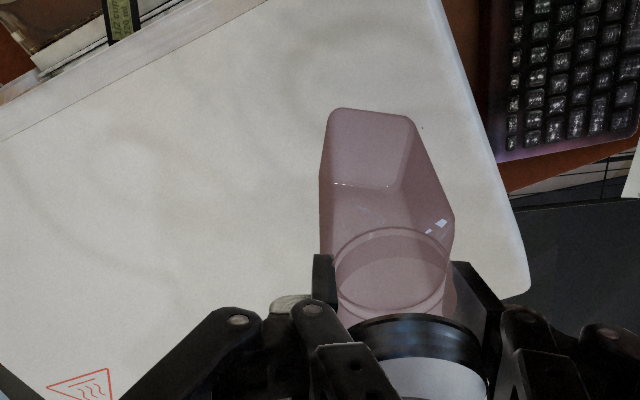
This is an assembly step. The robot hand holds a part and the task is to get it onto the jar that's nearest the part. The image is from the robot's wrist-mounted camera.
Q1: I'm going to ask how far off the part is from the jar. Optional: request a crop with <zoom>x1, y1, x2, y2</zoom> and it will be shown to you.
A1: <zoom>280, 150, 530, 400</zoom>
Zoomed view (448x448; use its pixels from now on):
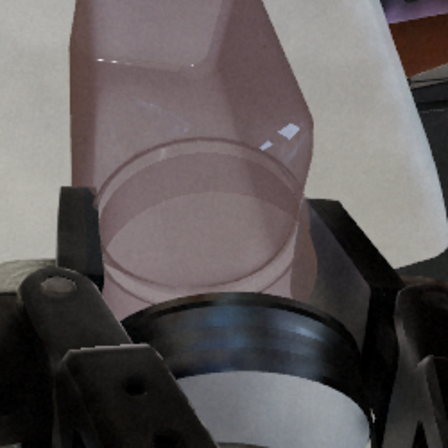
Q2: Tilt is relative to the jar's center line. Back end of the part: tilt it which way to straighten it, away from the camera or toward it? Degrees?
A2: Toward the camera, 10°
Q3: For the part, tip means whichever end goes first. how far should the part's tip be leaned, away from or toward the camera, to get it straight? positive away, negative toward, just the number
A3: +10°
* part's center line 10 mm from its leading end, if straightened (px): (228, 423)
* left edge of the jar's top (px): (99, 290)
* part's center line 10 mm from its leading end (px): (227, 429)
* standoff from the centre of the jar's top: 13.2 mm
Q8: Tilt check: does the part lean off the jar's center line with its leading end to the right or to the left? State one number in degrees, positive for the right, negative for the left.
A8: 2
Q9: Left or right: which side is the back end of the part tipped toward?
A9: Left
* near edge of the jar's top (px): (195, 193)
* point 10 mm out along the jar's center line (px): (214, 322)
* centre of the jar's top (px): (207, 277)
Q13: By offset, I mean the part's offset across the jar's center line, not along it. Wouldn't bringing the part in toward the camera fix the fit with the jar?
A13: Yes
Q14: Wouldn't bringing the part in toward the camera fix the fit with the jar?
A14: Yes
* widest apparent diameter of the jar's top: 218 px
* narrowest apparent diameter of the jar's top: 159 px
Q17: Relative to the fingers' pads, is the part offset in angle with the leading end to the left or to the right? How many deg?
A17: right, 1 deg
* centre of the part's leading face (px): (220, 370)
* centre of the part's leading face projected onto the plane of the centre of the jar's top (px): (212, 309)
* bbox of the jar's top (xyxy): [100, 193, 316, 352]
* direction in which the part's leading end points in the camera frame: [0.03, -0.67, 0.74]
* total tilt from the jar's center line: 10 deg
